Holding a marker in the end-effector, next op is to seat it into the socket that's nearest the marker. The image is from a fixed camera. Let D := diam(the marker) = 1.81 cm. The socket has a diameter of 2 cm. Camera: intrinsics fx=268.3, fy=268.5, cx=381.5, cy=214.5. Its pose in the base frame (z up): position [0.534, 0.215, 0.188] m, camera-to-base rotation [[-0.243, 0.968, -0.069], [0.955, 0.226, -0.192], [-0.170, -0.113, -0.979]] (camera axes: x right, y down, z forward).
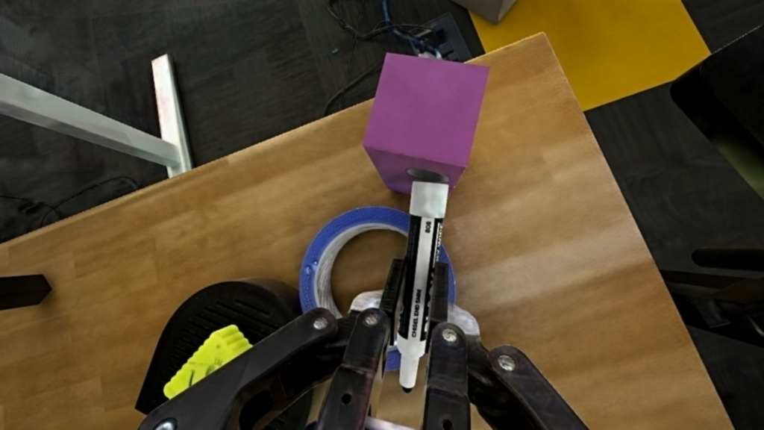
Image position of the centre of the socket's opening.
[426, 175]
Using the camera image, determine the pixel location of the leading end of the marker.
[430, 182]
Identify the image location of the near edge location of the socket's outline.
[427, 170]
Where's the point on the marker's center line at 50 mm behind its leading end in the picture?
[419, 277]
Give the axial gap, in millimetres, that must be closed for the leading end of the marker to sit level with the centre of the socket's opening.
2.8 mm
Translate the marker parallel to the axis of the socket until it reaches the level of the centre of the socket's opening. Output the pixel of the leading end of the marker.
[431, 177]
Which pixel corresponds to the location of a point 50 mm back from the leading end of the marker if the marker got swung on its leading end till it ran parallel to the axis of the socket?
[407, 279]
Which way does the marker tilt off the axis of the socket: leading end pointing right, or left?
Left
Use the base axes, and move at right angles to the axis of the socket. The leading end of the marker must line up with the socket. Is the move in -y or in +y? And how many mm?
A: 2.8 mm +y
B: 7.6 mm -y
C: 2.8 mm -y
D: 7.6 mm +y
C
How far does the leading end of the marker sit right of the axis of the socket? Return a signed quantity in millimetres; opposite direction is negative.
+2.9
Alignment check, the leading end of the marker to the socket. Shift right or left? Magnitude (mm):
Left, 2.9 mm
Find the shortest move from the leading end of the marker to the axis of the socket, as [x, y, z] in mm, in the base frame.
[0.0, -2.8, 1.9]
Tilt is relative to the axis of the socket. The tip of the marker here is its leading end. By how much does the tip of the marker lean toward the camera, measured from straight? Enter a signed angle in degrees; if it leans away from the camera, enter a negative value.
12°
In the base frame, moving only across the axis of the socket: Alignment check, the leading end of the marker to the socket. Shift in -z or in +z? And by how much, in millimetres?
+z, 1.9 mm
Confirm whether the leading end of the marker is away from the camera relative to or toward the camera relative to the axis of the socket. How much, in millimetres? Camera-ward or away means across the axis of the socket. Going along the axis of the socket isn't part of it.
Away, 1.7 mm
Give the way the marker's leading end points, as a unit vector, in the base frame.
[-0.97, -0.11, 0.21]
